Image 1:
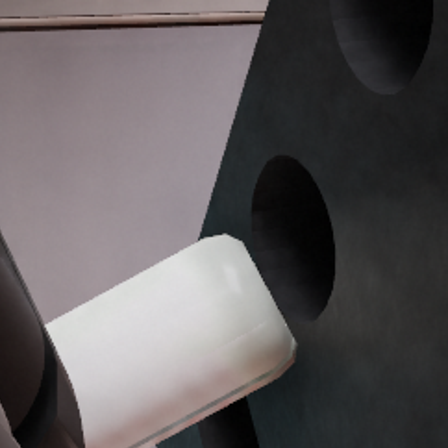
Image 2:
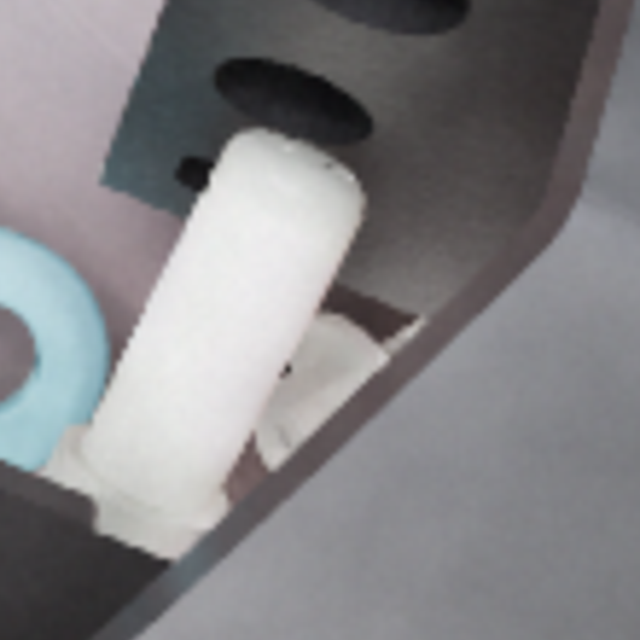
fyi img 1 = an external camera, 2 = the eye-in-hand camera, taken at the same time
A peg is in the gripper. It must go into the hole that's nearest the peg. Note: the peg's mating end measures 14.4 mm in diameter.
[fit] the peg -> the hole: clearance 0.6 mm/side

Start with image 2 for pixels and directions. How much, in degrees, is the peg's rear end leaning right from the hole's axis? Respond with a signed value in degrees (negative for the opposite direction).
-5

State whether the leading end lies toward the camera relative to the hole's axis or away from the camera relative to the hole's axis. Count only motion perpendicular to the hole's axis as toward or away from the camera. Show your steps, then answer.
Image 2: leading end at x=306, y=156, hole at x=292, y=102
Image 1: leading end at x=269, y=293, hole at x=291, y=240
Let g be the gap along the axis, d the offset away from image 2's camera, and s the offset to the right in image 2
s ≈ 3.0 mm
In image 2 it looks 4.2 mm out along the axis: 0.92 g + 0.4 d = 4.2
In image 1 it looks 4.5 mm across the axis (down is positive): 0.73 d + 0.69 s = 4.5
Solving: g = 3.1 mm, d = 3.3 mm
Answer: Away

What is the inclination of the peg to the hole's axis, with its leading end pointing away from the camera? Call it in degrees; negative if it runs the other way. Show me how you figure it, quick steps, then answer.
If it were straight, the peg would be seen about 68° from end-on
It's seen about 101° from end-on
Its rear end leans 101 - 68 = 33° away from the camera, so its leading end points toward the camera
Answer: -33

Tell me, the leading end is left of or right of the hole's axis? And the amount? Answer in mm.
3.0 mm right
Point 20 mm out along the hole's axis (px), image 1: x=96, y=271
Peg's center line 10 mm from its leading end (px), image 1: x=176, y=344
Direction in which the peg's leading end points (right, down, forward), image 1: [0.88, -0.47, -0.03]
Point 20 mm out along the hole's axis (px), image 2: x=217, y=297
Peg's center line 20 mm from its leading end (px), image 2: x=214, y=339
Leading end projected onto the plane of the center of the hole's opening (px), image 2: x=317, y=127
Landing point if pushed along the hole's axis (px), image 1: x=298, y=288
